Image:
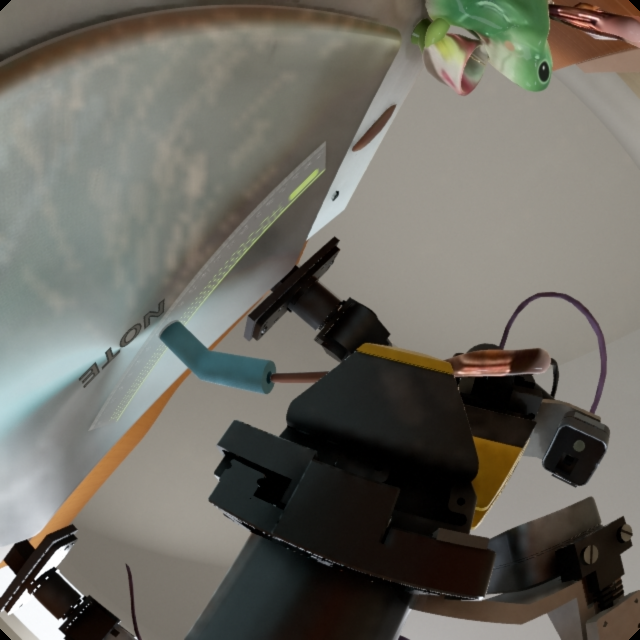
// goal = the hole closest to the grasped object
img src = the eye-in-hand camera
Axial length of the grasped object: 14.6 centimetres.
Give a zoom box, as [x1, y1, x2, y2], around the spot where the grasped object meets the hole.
[230, 330, 330, 430]
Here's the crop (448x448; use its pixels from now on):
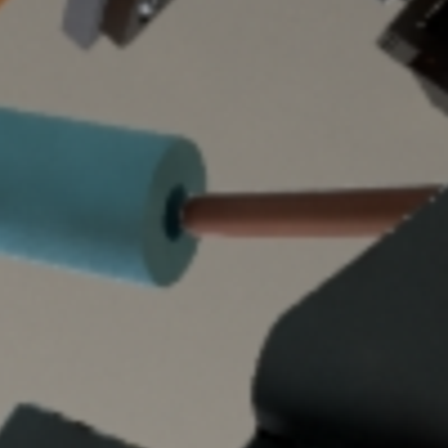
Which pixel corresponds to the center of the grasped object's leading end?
(179, 214)
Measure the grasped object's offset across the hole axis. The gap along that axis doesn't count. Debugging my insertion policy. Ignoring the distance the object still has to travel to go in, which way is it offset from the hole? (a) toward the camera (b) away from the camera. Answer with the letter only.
a
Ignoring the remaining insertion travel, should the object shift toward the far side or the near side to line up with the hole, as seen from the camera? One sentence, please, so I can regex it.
It should shift toward the far side.
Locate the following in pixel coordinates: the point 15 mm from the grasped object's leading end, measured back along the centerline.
(320, 215)
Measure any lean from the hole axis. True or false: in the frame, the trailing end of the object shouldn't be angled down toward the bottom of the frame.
False
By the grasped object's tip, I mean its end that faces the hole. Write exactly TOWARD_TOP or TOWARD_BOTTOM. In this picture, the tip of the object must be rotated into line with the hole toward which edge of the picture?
TOWARD_TOP
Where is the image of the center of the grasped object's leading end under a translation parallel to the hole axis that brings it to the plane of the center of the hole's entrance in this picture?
(168, 213)
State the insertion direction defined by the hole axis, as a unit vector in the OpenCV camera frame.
[-0.96, -0.09, 0.27]
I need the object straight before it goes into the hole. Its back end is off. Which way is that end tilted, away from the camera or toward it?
Away from the camera.
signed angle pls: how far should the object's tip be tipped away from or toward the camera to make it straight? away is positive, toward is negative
+11°
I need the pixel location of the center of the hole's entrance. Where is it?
(176, 213)
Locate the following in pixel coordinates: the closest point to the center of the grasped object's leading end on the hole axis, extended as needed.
(186, 215)
